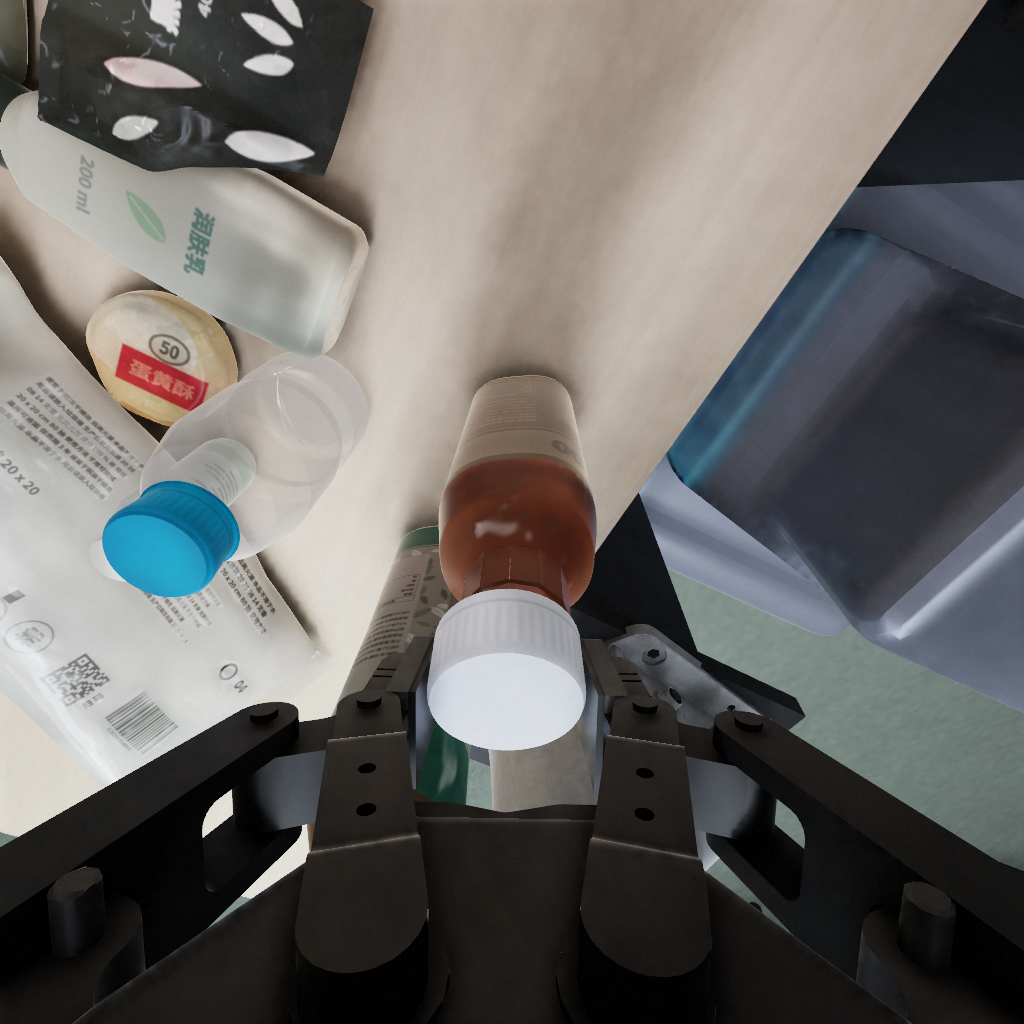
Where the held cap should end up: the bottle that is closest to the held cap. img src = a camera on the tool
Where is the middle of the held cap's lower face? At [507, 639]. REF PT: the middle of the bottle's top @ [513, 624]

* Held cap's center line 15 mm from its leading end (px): [506, 685]
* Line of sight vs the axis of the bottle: 41 deg
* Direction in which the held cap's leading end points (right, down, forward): [0.01, -0.56, 0.83]
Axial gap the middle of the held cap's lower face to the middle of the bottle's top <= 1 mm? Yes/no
No
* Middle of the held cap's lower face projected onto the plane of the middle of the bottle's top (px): [508, 614]
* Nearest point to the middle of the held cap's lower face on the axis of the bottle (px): [512, 650]
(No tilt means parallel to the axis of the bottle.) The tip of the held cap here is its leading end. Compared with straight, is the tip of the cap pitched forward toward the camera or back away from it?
The tip is pitched forward toward the camera.
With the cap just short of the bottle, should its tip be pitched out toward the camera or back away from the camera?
Back away from the camera
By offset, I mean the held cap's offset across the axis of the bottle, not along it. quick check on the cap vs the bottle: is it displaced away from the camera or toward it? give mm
toward the camera, 3.9 mm
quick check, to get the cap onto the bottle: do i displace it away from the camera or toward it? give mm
away from the camera, 3.9 mm
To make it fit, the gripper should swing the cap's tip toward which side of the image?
Right
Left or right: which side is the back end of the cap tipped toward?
Right
